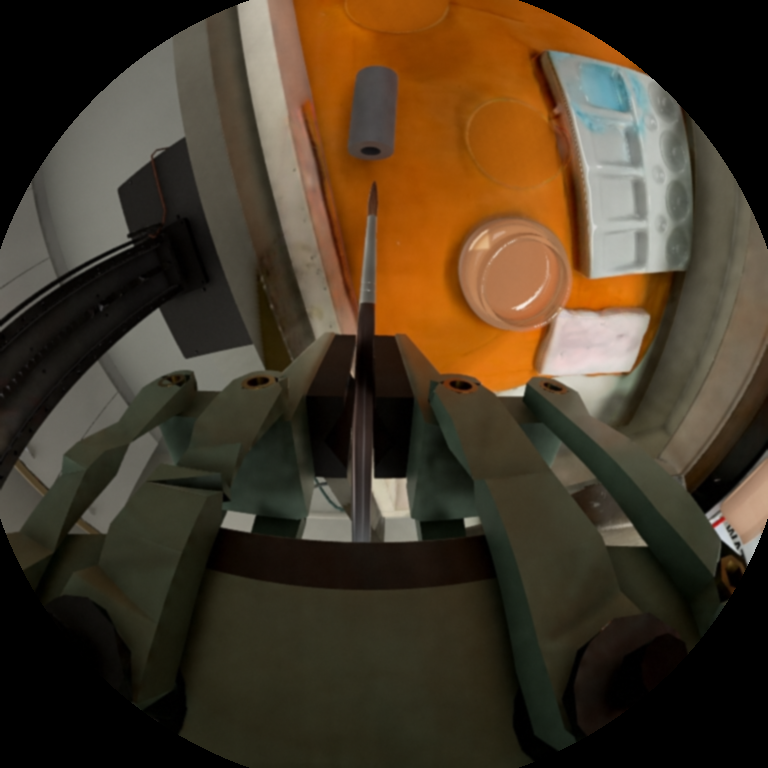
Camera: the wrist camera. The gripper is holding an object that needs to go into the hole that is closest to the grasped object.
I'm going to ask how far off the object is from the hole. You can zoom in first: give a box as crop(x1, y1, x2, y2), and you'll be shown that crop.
crop(280, 110, 450, 280)
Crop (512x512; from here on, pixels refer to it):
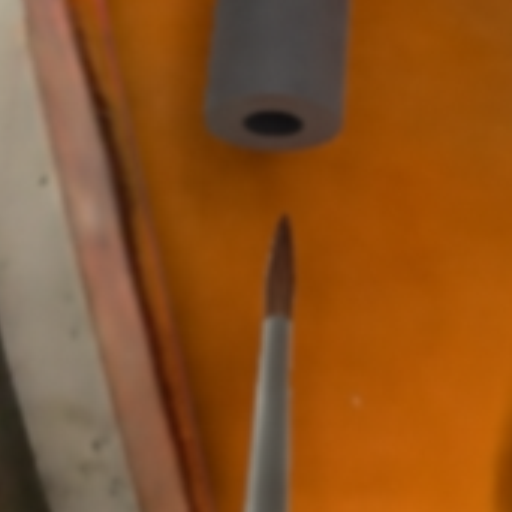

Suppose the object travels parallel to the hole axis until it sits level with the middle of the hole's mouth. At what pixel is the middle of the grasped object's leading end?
(291, 114)

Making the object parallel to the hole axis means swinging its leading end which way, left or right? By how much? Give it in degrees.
0 degrees

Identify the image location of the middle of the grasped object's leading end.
(284, 213)

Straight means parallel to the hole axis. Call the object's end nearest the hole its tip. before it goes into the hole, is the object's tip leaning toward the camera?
no

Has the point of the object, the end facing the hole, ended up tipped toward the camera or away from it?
Away from it

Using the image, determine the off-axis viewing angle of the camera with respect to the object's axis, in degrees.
55 degrees

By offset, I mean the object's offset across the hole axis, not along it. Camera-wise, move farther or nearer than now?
Farther

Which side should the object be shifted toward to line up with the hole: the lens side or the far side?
the far side

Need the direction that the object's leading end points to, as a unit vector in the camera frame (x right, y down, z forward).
[0.04, -0.99, -0.11]

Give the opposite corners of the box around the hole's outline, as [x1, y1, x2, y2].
[242, 110, 303, 136]

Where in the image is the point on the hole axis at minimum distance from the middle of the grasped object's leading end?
(265, 221)

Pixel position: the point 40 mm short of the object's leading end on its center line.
(269, 469)

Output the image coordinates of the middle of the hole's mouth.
(272, 124)

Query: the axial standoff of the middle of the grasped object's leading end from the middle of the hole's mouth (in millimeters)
17.1 mm
